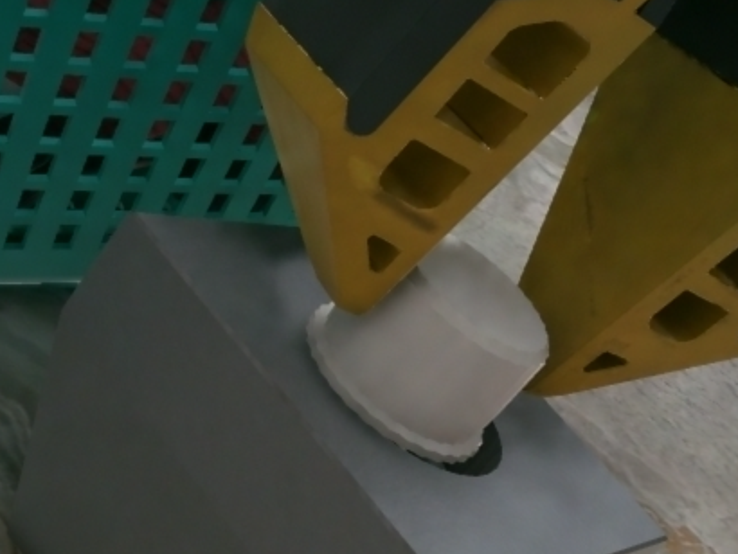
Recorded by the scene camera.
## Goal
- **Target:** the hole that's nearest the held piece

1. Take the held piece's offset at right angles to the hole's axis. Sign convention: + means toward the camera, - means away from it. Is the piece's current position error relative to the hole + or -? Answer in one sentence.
The error is +.
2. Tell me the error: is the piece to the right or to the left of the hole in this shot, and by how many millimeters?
To the left, 3 millimeters
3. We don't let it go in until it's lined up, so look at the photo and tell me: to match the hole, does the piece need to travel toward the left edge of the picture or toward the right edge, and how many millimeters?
Toward the right edge, 3 mm
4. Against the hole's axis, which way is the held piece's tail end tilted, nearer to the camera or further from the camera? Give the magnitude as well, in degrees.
0°
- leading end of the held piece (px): (393, 384)
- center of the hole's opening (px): (410, 391)
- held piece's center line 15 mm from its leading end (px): (453, 315)
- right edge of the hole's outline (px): (499, 465)
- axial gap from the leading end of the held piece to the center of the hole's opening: 1 mm
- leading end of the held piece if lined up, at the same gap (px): (413, 387)
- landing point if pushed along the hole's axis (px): (390, 388)
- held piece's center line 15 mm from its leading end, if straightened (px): (451, 314)
